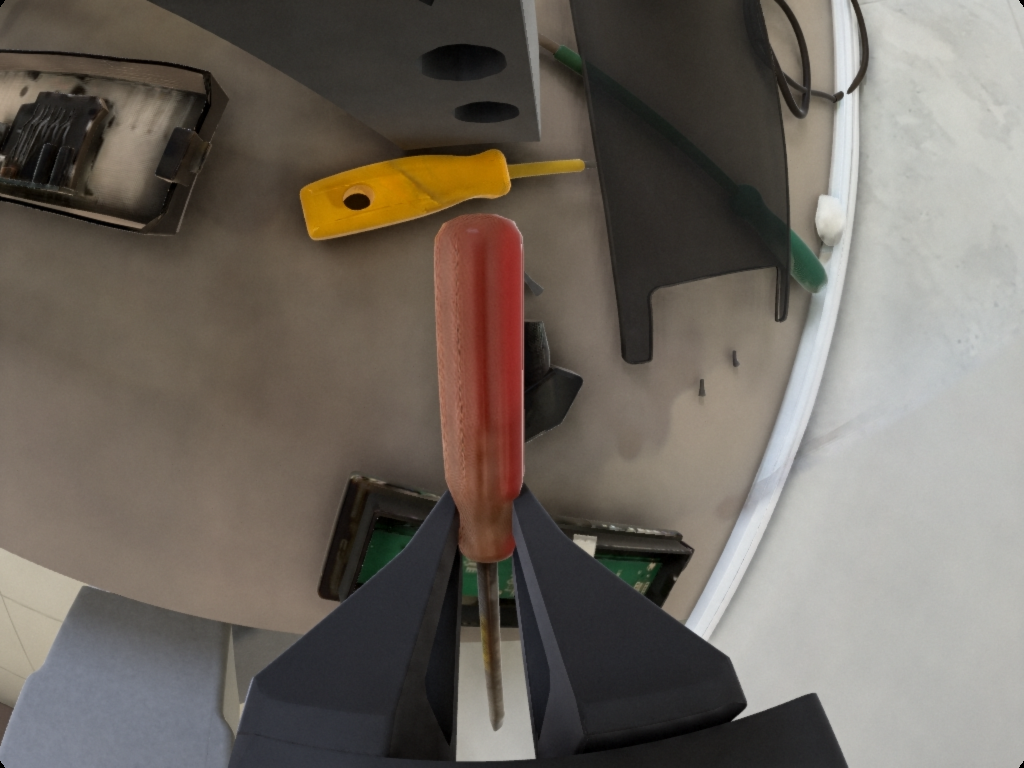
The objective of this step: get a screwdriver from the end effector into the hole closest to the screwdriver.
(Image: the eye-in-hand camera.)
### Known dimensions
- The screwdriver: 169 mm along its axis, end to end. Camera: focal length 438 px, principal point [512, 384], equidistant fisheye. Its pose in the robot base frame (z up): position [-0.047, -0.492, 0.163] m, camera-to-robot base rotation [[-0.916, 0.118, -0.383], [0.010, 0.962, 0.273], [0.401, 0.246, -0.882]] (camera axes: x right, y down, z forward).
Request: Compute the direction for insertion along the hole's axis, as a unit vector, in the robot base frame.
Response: [0.00, -1.00, 0.00]

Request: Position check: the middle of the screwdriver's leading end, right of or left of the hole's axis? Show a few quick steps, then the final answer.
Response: Leading end at [478, 213], hole at [461, 64]
Gap along the axis ≈ 34.1 mm
Pushed straight in, it lands at [478, 60]
Its miss has a component of 17.1 px right
Scale that way ≈ 4.81 px/mm
Offset = 17.1 / 4.81 = 3.6 mm
Final answer: Right

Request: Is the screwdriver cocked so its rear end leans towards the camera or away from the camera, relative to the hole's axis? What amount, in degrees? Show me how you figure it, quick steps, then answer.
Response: If it were straight, the screwdriver would be seen about 83° from end-on
It's seen about 84° from end-on
Its rear end leans 84 - 83 = 1° away from the camera, so its leading end points towards the camera
Final answer: 1° away

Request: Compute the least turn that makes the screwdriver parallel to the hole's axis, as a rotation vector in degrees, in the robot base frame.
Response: [0, 0, 0]

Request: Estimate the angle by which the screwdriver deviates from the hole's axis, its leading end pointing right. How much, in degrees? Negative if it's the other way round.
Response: 0

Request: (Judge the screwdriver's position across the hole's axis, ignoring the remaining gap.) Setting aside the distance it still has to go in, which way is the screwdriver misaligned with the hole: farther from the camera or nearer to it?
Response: Nearer

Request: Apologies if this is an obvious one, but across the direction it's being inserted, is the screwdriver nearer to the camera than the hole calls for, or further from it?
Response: nearer

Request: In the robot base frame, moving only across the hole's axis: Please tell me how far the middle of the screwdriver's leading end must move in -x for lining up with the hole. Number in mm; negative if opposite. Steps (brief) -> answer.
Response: Move right ≈ -3.6 mm, along [-0.95, 0.00, 0.31]
Move away from the camera ≈ 1.5 mm, along [-0.31, 0.00, -0.95]
x: -3.6 × -0.95 + 1.5 × -0.31 = 3.0 mm
Final answer: -3.0

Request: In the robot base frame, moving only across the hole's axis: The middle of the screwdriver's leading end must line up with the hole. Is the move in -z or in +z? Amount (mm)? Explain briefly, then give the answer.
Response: Move right ≈ -3.6 mm, along [-0.95, 0.00, 0.31]
Move away from the camera ≈ 1.5 mm, along [-0.31, 0.00, -0.95]
z: -3.6 × 0.31 + 1.5 × -0.95 = -2.5 mm
Final answer: 2.5 mm -z
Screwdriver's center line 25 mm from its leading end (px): [481, 335]
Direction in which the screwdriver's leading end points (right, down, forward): [-0.01, -0.96, -0.28]
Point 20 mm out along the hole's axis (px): [460, 148]
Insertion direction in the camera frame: [-0.01, -0.96, -0.27]
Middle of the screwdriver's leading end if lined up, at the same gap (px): [461, 214]
